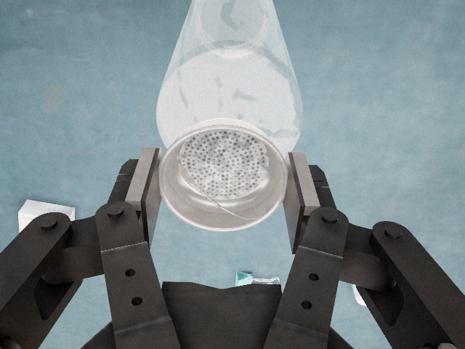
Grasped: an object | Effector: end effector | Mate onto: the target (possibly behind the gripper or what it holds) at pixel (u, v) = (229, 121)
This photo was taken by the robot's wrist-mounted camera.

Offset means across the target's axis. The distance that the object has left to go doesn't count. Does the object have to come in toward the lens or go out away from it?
in

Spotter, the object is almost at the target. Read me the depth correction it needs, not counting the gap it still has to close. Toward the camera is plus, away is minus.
+9.1 mm

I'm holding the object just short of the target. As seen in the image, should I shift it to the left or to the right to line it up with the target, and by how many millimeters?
To the right, 2.1 mm

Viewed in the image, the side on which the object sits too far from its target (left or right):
Left

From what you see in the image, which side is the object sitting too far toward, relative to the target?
The left
